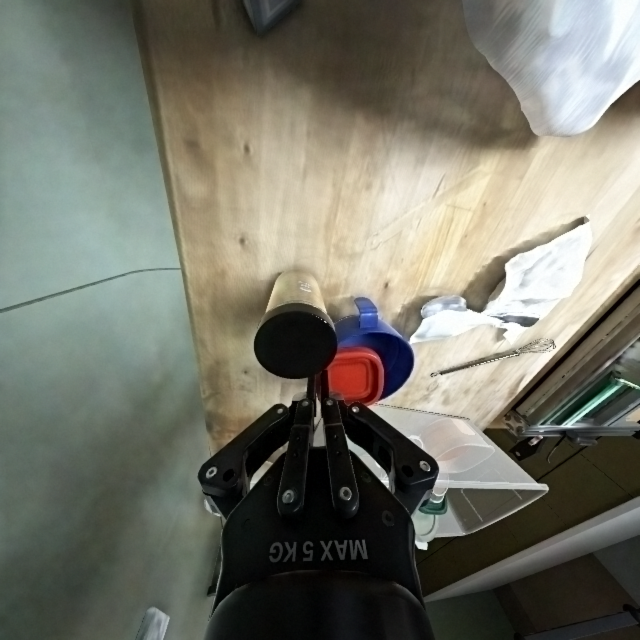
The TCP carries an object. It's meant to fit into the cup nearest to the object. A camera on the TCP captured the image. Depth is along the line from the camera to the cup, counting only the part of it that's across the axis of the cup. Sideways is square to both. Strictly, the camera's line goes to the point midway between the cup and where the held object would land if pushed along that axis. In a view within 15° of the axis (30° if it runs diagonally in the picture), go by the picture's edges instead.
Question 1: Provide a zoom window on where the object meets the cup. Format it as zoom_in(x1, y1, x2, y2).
zoom_in(210, 270, 480, 540)
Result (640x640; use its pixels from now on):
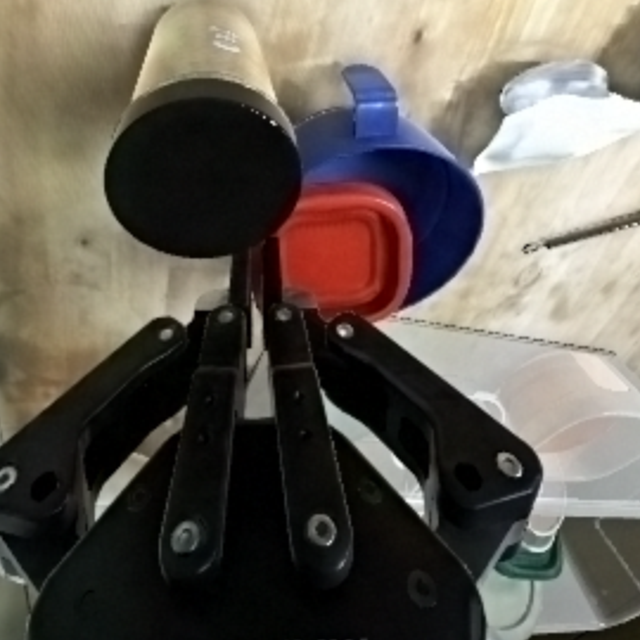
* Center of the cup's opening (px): [370, 244]
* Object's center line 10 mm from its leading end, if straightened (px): [329, 274]
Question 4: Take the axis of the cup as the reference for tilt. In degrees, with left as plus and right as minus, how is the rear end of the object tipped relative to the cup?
+2°
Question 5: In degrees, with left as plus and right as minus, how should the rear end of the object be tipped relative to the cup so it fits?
-2°
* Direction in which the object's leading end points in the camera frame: [-0.02, -0.34, 0.94]
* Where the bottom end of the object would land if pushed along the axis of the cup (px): [319, 242]
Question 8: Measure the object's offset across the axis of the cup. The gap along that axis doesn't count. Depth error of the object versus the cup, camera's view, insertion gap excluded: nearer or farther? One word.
nearer
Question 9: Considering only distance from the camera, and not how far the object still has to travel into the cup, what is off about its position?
It is too close to the camera
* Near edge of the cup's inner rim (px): [341, 158]
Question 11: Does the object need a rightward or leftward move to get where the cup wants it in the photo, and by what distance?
Rightward, 21.1 mm
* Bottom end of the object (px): [323, 256]
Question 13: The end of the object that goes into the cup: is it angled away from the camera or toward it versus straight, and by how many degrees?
Away from the camera, 10°
